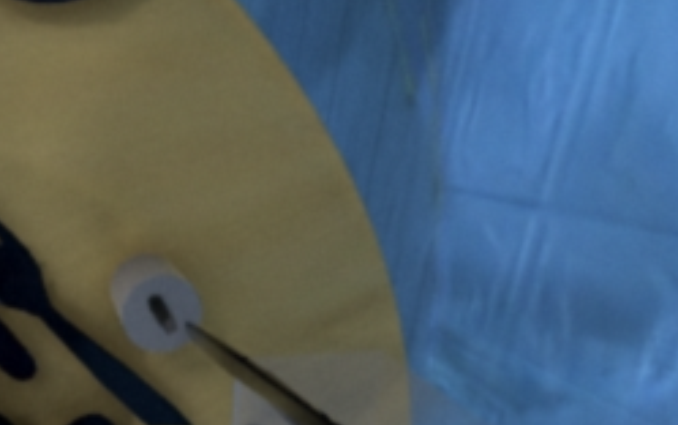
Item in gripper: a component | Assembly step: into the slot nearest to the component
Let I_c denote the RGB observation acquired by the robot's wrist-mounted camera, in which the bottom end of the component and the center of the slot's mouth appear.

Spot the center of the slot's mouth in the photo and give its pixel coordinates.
(162, 314)
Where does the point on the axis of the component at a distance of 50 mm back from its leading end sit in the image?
(251, 377)
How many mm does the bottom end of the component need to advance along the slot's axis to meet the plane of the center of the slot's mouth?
Hard to tell from this far: about 5 to 27 mm. A closer look would help.
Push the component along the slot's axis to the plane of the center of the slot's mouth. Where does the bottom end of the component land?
(182, 320)
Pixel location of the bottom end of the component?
(190, 331)
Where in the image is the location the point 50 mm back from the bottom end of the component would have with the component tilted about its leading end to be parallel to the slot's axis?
(232, 393)
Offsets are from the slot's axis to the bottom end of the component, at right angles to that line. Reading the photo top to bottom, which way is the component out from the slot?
Toward the bottom
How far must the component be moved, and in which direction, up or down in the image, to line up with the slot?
2.6 mm up
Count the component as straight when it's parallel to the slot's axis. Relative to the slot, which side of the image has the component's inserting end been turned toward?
Left
